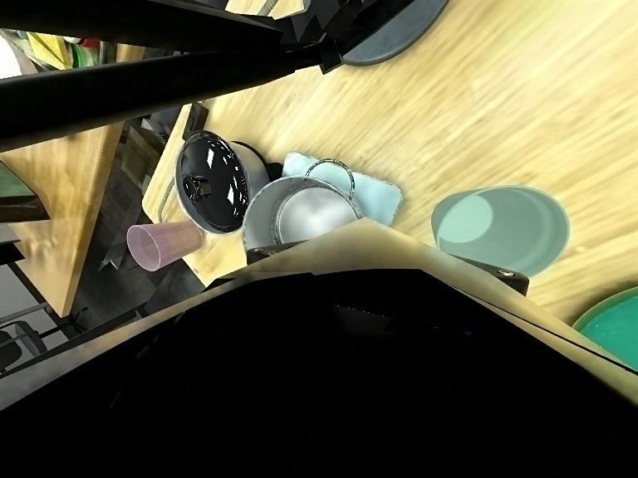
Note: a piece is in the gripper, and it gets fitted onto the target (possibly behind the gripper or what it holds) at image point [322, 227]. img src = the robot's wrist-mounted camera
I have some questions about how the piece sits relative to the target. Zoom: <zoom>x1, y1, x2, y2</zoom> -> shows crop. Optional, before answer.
<zoom>190, 90, 470, 370</zoom>
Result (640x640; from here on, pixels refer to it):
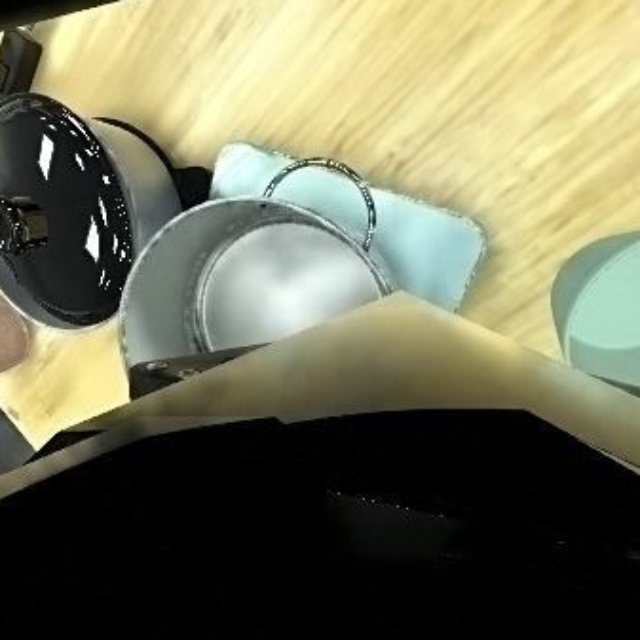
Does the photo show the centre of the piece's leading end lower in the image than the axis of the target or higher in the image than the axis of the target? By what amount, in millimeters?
Higher, 1.7 mm
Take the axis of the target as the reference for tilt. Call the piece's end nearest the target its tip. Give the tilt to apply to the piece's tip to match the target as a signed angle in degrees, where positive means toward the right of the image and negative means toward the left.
+6°
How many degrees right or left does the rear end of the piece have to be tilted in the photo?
6° left.
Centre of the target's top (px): [302, 314]
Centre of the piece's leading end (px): [289, 320]
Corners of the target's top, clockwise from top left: [221, 133], [496, 226], [374, 477], [168, 375]
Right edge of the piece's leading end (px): [393, 327]
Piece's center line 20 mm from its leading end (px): [278, 330]
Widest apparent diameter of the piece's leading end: 203 px
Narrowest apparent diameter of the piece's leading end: 189 px
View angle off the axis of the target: 23 deg
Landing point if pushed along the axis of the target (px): [302, 311]
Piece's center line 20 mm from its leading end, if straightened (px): [274, 330]
